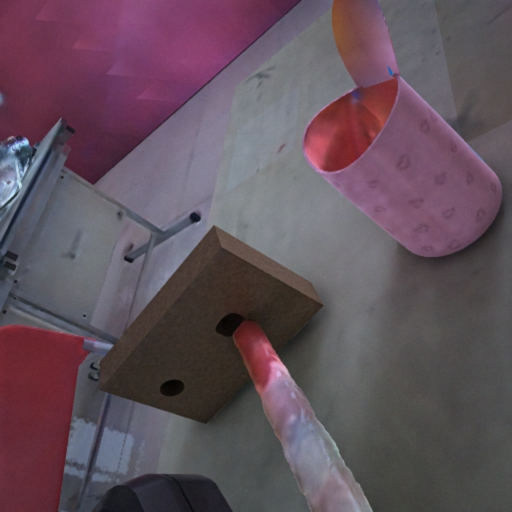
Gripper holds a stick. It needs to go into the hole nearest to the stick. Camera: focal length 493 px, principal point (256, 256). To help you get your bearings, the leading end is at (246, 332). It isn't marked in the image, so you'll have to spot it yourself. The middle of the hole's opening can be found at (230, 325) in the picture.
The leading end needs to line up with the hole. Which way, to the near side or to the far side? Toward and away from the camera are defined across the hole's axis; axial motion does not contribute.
near side

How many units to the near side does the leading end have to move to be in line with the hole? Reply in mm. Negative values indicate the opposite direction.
7

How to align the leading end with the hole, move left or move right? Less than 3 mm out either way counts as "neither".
left

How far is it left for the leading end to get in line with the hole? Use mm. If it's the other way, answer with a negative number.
9

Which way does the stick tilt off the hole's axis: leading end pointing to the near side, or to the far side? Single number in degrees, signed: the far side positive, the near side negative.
12.4

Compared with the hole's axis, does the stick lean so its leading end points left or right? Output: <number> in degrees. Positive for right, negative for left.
-4.9

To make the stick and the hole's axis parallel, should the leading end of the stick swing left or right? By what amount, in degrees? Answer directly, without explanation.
4.9° right

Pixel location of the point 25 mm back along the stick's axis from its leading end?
(257, 352)

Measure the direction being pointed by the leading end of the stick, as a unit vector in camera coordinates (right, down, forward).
[-0.27, -0.35, 0.90]

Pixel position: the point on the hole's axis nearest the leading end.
(231, 328)

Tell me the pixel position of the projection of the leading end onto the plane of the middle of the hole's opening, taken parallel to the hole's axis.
(245, 328)
